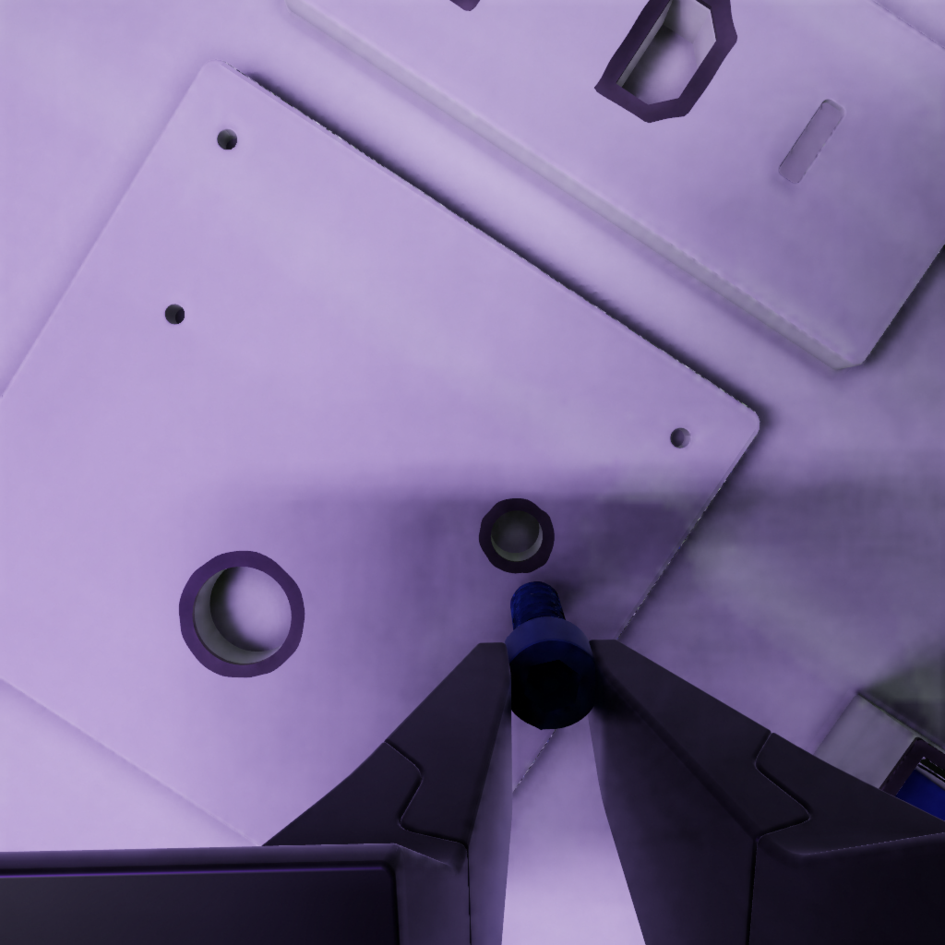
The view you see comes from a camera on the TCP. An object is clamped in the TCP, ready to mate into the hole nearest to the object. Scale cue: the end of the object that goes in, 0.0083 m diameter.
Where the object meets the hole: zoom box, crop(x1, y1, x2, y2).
crop(370, 450, 680, 760)
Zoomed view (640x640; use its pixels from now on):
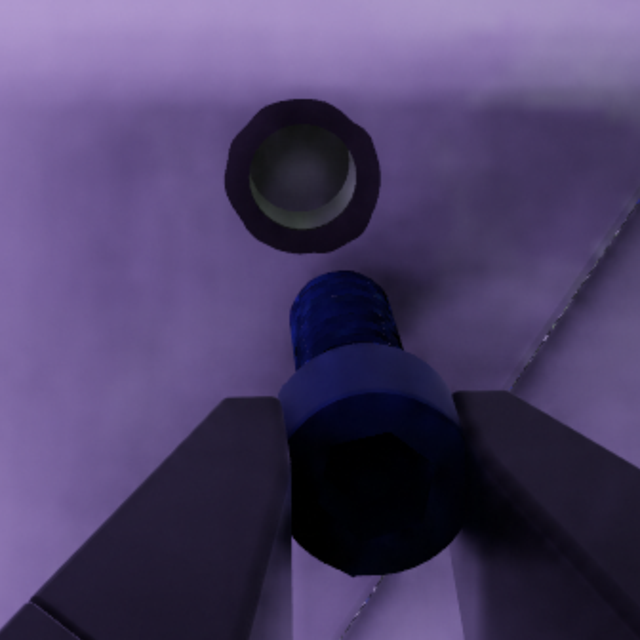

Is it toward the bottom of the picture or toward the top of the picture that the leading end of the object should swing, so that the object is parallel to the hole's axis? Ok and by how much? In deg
9° down

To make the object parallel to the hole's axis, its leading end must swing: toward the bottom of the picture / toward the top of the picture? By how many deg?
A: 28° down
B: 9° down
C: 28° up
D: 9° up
B

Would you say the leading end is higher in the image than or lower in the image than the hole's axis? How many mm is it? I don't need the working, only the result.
11.1 mm lower

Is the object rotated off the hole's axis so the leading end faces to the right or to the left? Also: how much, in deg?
1° left

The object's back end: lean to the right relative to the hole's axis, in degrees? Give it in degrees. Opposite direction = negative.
1

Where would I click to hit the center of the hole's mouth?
(302, 177)

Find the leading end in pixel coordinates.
(340, 316)

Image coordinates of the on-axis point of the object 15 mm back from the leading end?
(357, 396)

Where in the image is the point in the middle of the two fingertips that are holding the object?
(348, 468)

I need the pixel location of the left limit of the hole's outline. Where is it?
(248, 177)

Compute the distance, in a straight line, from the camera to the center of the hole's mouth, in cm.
12.7 cm

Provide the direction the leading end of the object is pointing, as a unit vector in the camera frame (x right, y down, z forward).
[0.00, -0.21, 0.98]

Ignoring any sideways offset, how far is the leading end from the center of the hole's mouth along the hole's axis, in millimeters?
Unclear when looking along the axis: about 0 to 10 mm. A look from the side would help.

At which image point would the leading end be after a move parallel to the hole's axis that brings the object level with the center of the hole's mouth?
(338, 311)

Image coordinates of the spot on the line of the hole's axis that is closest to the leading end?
(303, 180)
